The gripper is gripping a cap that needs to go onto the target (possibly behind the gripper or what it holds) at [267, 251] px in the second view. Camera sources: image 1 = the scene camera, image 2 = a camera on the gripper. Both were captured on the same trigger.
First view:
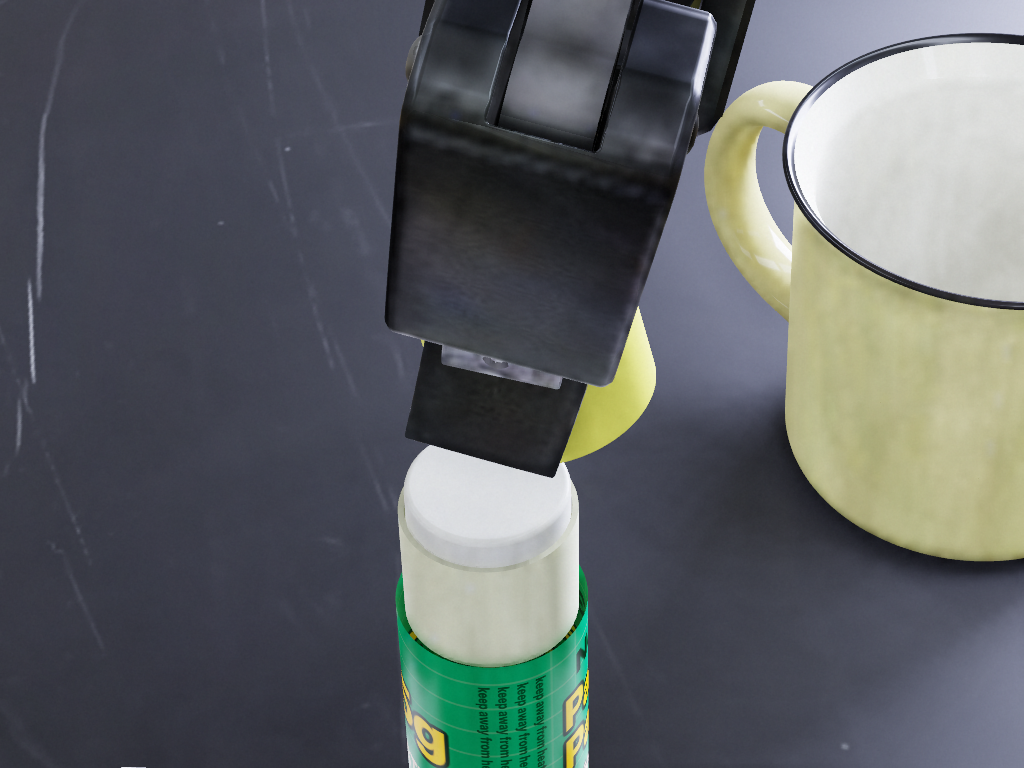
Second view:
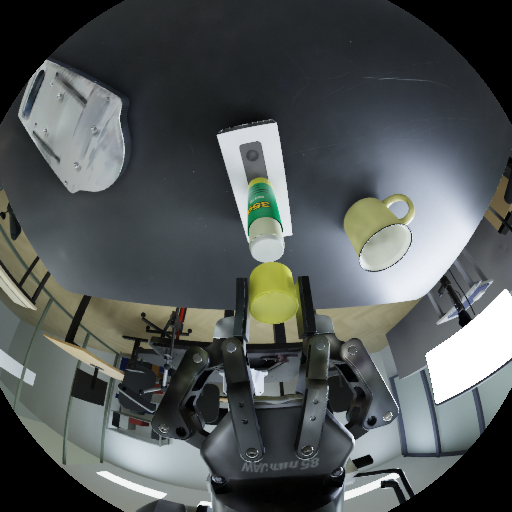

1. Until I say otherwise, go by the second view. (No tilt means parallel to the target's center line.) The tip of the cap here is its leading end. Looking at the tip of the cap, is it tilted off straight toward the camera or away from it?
Away
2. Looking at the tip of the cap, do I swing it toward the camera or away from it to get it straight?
Toward
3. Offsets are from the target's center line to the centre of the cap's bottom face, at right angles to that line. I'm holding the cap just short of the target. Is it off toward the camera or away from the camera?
It's off away from the camera.
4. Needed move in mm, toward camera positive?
10 mm
